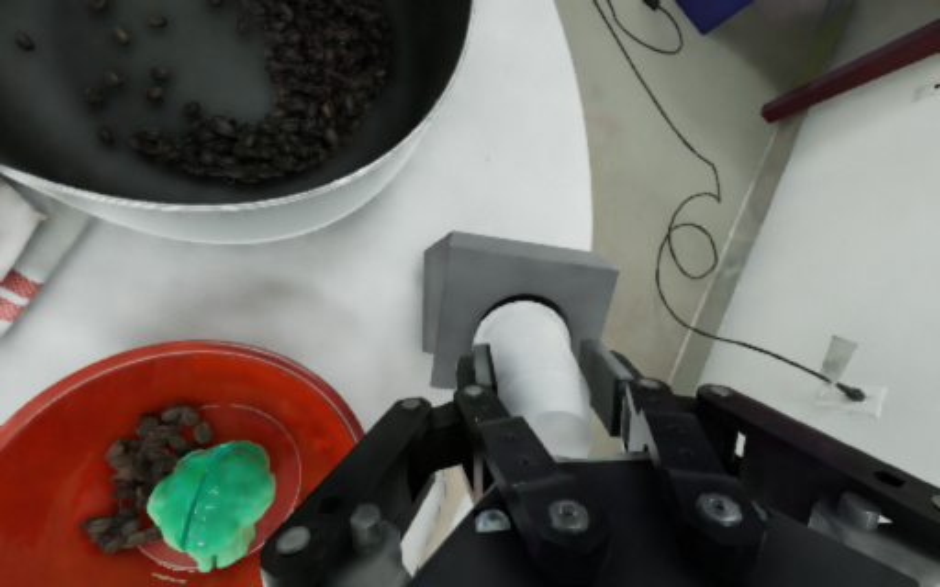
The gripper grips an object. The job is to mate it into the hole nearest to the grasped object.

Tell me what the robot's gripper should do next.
Tilt the object's back end 3° towards the camera, pivoting on its leading end. Move the object 2 mm right and 1 mm towards the camera. Then push it straight in.
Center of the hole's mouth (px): (523, 340)
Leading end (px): (521, 345)
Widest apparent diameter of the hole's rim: 98 px
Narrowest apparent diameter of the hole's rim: 88 px
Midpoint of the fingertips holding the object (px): (533, 361)
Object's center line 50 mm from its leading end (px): (541, 408)
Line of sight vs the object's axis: 29°
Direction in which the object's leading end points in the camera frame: [-0.04, -0.36, 0.93]
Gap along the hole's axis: 3 mm
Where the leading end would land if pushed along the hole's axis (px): (520, 343)
